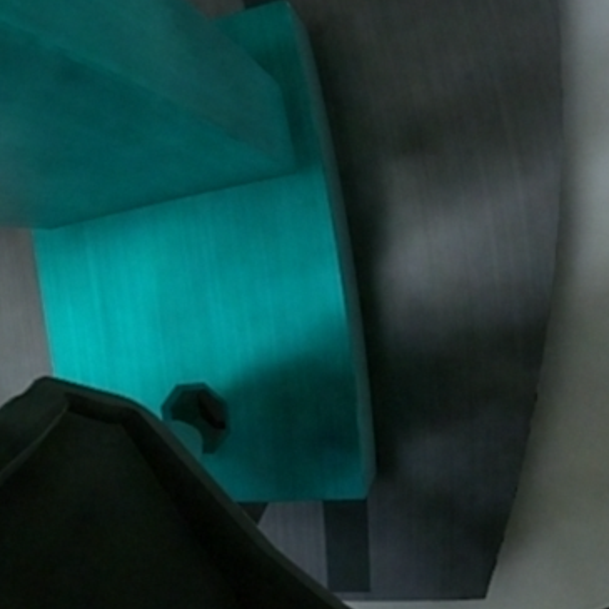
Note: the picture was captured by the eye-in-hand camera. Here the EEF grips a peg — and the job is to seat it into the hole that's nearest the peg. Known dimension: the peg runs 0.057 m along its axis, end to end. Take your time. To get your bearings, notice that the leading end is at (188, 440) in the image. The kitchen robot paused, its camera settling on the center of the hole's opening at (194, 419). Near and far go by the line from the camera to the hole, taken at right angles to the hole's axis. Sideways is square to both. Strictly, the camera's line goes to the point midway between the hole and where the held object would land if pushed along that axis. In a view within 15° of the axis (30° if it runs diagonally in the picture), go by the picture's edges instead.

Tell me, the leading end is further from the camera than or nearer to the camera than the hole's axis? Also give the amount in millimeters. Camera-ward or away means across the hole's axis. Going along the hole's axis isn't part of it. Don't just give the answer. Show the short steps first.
Leading end at (188, 440), hole at (194, 419)
Gap along the axis ≈ 0.6 mm
Pushed straight in, it lands at (189, 439)
Its miss has a component of 14.5 px further from the camera
Scale that way ≈ 5.61 px/mm
Offset = 14.5 / 5.61 = 2.6 mm
Final answer: further, 2.6 mm
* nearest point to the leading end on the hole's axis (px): (193, 420)
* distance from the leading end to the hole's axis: 3.5 mm
